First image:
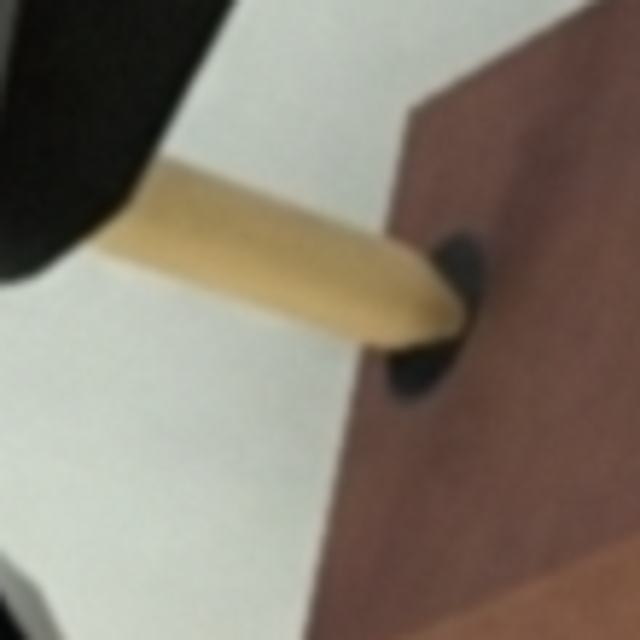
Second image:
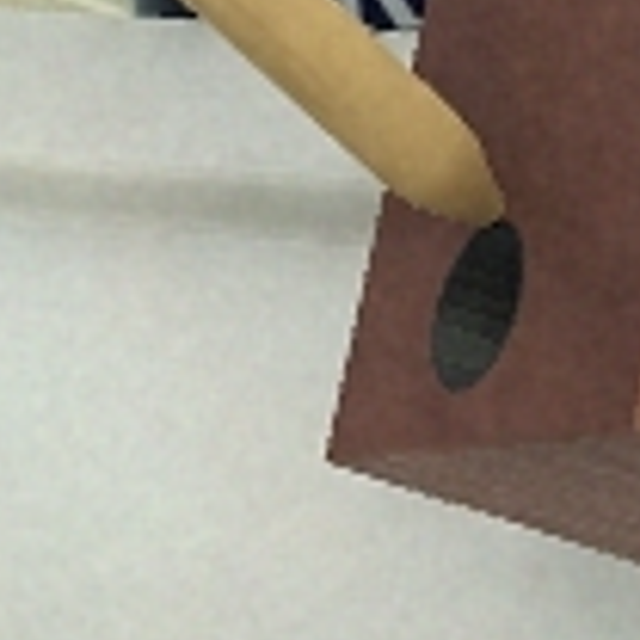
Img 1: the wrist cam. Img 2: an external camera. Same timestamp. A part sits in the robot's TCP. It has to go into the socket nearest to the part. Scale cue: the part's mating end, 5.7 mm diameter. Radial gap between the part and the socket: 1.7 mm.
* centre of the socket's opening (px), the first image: [434, 318]
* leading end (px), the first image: [451, 318]
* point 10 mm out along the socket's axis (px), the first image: [275, 251]
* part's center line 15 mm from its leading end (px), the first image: [257, 249]
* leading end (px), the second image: [490, 214]
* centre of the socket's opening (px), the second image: [477, 304]
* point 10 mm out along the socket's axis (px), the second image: [320, 250]
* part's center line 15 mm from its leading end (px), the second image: [311, 47]
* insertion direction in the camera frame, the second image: [0.90, 0.34, 0.28]
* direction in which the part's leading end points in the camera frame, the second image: [0.69, 0.64, 0.34]
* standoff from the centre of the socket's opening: 1 mm
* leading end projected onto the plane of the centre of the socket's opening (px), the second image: [511, 221]
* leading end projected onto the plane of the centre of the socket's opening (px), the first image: [473, 327]

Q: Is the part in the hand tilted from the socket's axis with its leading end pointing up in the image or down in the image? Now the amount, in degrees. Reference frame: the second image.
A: down, 20°

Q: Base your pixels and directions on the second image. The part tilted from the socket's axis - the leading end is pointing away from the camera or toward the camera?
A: away

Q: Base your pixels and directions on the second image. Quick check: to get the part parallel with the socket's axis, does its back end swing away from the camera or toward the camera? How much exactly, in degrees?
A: away, 7°

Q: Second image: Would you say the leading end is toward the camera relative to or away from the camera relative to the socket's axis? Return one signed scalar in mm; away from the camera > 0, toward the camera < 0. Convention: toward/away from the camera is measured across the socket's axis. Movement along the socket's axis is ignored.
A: -1

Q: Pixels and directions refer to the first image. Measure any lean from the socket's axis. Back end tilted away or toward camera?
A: toward

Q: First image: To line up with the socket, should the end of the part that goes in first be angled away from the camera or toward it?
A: toward

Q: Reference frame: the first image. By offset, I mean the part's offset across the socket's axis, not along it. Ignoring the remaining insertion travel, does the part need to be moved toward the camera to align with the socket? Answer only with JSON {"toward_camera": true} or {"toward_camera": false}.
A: {"toward_camera": false}

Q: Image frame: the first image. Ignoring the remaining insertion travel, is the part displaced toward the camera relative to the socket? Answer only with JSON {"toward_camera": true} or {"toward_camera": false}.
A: {"toward_camera": true}
